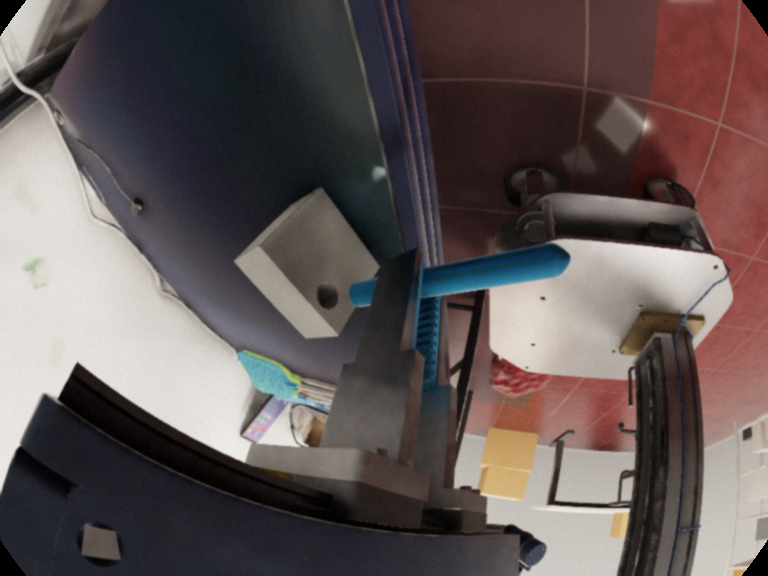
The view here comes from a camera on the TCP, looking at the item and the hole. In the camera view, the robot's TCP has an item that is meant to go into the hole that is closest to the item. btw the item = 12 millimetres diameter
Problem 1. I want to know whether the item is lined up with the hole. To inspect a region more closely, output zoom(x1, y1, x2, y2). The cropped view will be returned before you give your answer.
zoom(300, 270, 400, 370)
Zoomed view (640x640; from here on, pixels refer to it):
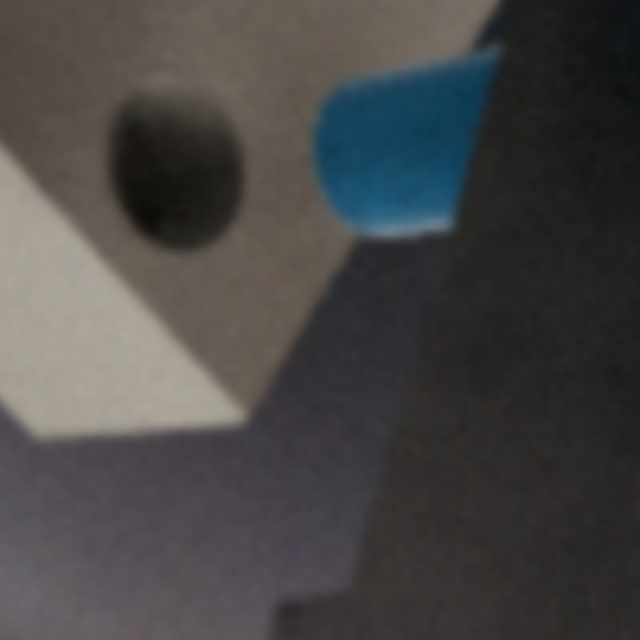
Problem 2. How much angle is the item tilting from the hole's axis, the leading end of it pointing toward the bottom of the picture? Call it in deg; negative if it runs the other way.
-1
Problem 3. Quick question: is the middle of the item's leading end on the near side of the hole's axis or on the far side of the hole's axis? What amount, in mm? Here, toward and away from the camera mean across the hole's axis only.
Far side, 0.1 mm
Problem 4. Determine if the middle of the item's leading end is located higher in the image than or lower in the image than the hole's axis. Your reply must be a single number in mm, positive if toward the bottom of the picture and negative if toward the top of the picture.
+2.5
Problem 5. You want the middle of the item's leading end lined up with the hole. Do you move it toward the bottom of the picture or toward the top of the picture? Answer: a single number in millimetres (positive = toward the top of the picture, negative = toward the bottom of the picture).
+2.5
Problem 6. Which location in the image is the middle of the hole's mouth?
(177, 165)
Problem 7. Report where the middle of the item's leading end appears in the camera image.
(366, 157)
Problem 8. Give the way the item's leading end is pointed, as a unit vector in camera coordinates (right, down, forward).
[-0.78, 0.14, 0.61]
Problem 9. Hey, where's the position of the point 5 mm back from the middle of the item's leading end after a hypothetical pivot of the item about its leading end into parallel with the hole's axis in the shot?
(414, 147)
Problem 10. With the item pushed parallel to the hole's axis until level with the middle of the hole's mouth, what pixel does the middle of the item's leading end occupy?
(185, 194)
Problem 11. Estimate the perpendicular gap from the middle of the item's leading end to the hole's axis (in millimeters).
2.5 mm
